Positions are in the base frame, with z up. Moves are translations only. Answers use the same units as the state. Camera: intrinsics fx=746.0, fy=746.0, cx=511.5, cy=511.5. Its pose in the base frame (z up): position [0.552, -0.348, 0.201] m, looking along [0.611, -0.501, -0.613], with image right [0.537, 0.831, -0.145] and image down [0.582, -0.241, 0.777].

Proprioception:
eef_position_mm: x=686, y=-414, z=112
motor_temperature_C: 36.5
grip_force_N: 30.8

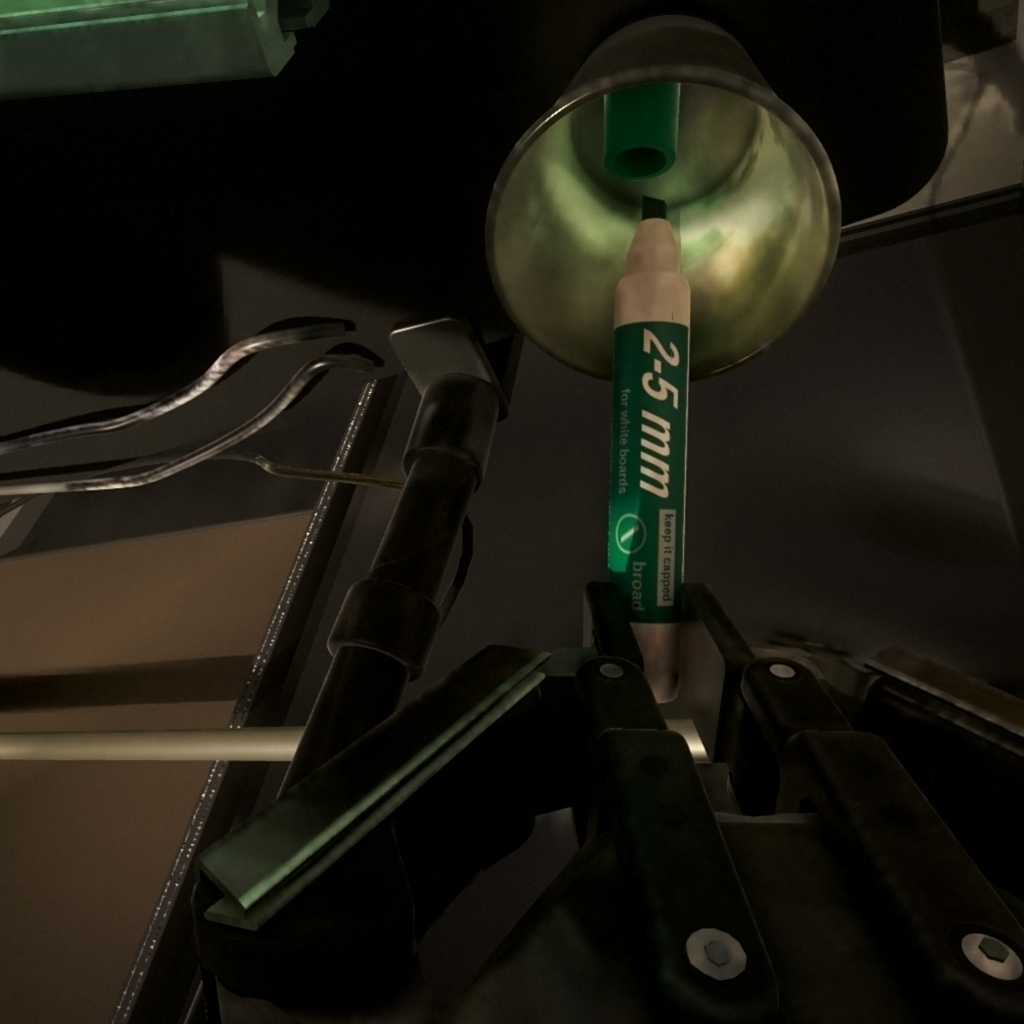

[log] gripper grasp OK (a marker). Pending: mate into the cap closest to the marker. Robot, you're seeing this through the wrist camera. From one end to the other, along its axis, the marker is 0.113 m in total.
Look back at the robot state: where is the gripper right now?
x=686, y=-414, z=112
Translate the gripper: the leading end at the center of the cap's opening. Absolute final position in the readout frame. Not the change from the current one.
x=681, y=-415, z=104
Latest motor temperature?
36.5 C
